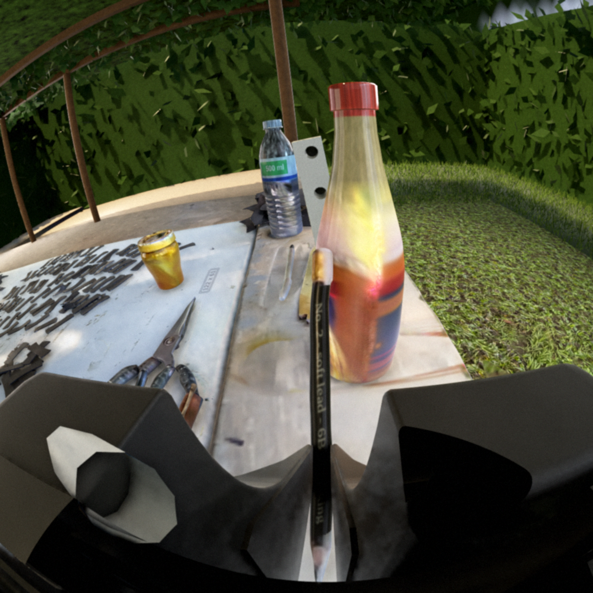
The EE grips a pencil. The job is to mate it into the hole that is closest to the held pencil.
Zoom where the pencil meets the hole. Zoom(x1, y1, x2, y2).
zoom(210, 100, 430, 320)
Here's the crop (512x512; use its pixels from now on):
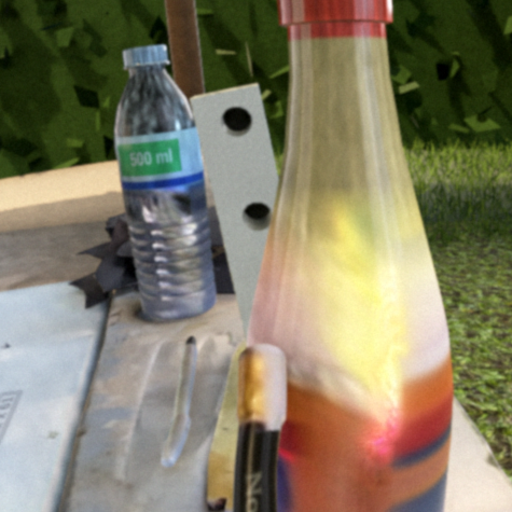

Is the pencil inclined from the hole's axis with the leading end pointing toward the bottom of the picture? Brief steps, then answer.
Leading end at (261, 356)
30 mm back along its center line: (264, 461)
If it were straight, that would be at (263, 415)
The difference has a component of 54.7 px toward the bottom of the picture
At about 3.95 px/mm, that's 54.7 / 3.95 = 13.8 mm
Its rear end leans asin(13.8 / 30) = 27° that way, so its leading end points toward the top of the picture
=> No

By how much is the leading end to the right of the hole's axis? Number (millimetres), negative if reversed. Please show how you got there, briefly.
Leading end at (261, 356), hole at (257, 216)
Gap along the axis ≈ 159.6 mm
Pushed straight in, it lands at (257, 217)
Its miss has a component of 0.3 px to the left
Scale that way ≈ 2.16 px/mm
Offset = 0.3 / 2.16 = 0.1 mm
=> -0.1
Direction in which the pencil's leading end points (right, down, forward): [0.03, -0.87, 0.50]
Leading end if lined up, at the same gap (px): (262, 355)
